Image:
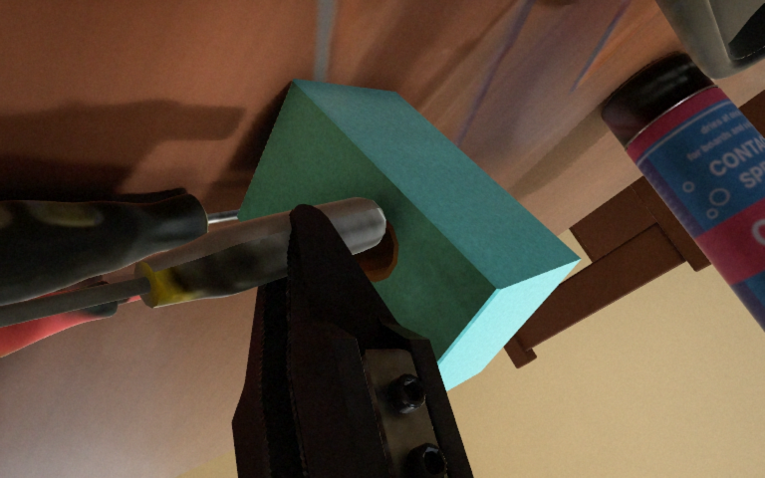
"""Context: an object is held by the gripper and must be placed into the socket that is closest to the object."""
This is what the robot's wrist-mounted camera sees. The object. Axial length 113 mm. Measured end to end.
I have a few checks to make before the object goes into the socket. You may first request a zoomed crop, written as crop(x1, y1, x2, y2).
crop(250, 80, 540, 370)
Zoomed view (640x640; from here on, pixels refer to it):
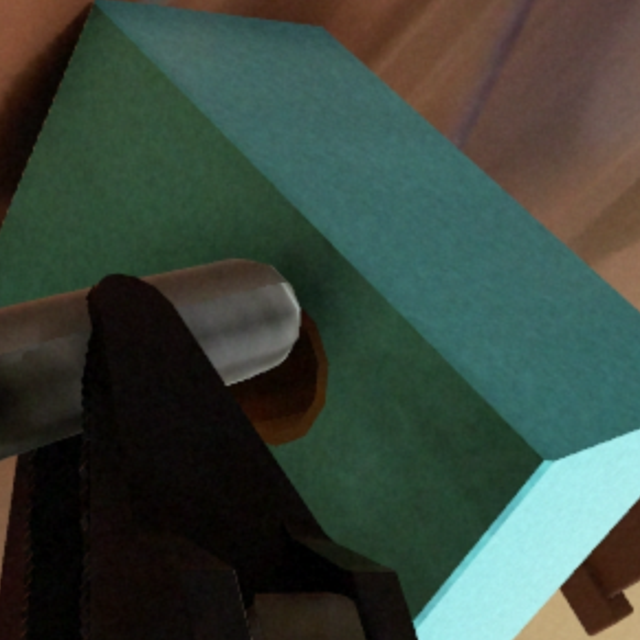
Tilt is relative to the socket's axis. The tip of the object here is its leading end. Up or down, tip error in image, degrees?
Up 4°
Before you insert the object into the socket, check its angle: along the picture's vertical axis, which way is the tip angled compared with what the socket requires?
Up
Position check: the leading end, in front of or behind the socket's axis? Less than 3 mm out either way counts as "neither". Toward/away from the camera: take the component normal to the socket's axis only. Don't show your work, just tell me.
in front
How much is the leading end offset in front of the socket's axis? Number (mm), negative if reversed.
6
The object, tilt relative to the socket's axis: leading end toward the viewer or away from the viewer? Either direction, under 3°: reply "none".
none
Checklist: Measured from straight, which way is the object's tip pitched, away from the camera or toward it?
The tip is pitched 2° away from the camera.
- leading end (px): (267, 311)
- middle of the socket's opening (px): (266, 367)
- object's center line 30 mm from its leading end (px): (50, 368)
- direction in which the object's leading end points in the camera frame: [0.62, -0.19, 0.76]
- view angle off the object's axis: 41°
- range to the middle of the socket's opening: 13.6 cm
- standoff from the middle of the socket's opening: 5 mm
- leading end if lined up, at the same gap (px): (236, 373)
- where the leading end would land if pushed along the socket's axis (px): (297, 307)
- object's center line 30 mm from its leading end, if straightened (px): (39, 343)
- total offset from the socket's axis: 9 mm
